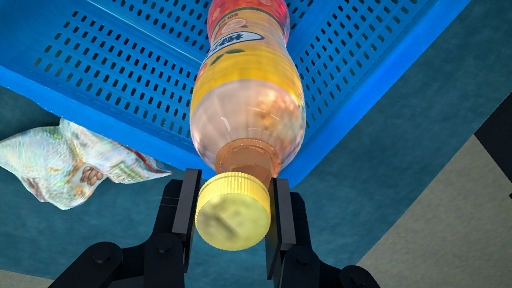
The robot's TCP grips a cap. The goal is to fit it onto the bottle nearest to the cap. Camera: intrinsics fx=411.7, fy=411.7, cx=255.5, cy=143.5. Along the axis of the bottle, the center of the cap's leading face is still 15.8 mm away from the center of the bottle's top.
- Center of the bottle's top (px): x=247, y=183
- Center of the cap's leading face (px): x=233, y=202
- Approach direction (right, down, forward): [-0.03, -0.60, 0.80]
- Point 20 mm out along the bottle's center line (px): x=248, y=215
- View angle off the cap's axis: 35.9 degrees
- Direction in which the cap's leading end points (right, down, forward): [-0.04, -0.47, 0.88]
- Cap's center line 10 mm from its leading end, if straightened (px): x=233, y=220
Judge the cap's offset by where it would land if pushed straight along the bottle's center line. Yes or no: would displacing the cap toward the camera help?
No
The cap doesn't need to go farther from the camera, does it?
Yes, it does.
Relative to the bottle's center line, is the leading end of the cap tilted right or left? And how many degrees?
Left, 0.5 degrees
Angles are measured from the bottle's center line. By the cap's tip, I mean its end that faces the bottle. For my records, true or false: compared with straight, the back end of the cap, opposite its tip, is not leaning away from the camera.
True
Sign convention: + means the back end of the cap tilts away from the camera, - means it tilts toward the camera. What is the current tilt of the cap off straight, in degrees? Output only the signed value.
-8.9
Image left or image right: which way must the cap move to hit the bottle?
Image right
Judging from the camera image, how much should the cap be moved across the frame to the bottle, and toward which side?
6 mm toward the right
